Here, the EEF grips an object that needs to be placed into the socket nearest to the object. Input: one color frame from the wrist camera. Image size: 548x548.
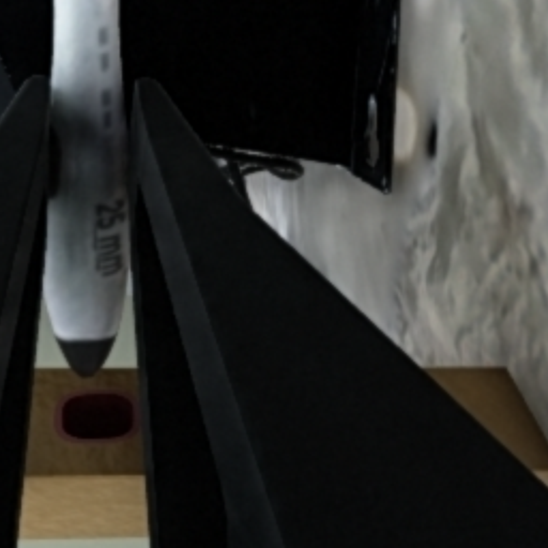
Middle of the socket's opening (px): (97, 415)
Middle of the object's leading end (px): (86, 370)
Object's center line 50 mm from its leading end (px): (79, 162)
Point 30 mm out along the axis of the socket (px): (102, 308)
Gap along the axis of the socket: 7.3 mm
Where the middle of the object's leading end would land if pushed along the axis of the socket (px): (86, 394)
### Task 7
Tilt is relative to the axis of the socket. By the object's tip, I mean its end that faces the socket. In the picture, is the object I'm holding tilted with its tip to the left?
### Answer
No
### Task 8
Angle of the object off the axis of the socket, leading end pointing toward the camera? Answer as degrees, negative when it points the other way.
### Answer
0
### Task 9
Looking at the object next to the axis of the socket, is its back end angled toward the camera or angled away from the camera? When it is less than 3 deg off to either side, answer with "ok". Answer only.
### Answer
ok
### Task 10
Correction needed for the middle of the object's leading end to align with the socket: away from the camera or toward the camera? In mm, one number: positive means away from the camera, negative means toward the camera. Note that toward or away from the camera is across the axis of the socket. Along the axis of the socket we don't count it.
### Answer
-4.3
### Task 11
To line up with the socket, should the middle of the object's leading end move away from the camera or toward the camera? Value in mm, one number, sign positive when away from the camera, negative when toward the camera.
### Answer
-4.3
